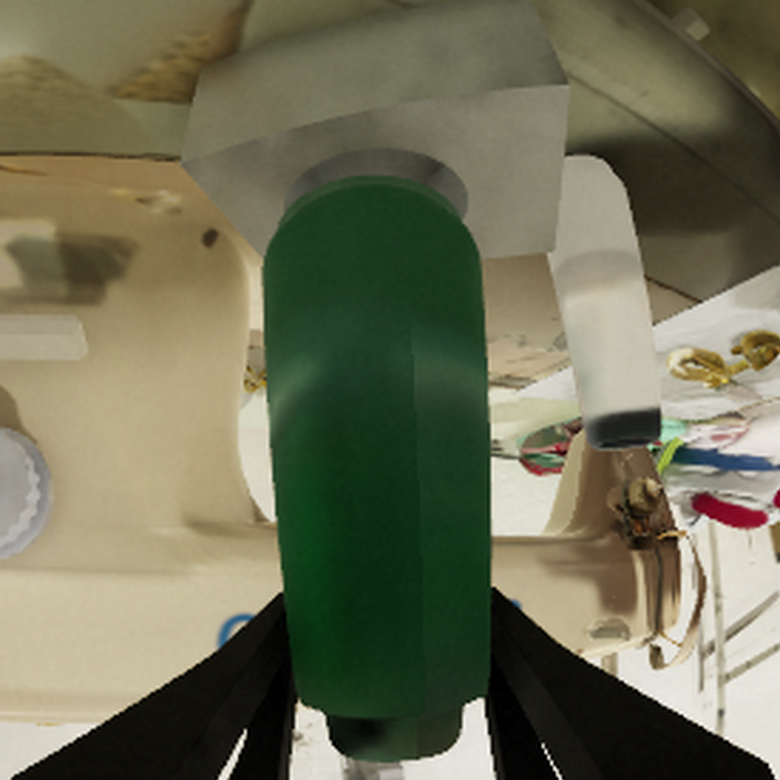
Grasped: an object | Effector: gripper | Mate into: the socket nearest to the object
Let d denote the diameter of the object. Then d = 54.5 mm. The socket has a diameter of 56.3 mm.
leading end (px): (370, 240)
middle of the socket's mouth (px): (376, 210)
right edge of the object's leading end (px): (463, 237)
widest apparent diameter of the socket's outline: 185 px
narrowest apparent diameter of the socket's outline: 110 px
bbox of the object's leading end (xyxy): [276, 175, 463, 291]
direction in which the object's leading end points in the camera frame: [-0.05, -0.97, 0.25]
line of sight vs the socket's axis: 52.3°
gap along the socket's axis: 2.24 cm
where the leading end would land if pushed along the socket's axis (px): (366, 178)
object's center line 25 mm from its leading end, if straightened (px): (375, 325)
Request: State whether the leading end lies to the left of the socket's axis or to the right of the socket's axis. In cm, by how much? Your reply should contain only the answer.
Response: left, 0.23 cm
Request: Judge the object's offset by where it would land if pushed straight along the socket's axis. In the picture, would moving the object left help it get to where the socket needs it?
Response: No
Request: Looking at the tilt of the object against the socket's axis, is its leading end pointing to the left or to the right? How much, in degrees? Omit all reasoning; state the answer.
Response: right, 0.3°
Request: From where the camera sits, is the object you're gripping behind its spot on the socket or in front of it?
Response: In front
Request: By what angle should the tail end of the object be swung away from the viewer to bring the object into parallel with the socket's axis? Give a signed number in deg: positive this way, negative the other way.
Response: 4.7
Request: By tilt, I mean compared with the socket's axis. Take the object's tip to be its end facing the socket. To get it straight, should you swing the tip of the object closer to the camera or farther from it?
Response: closer
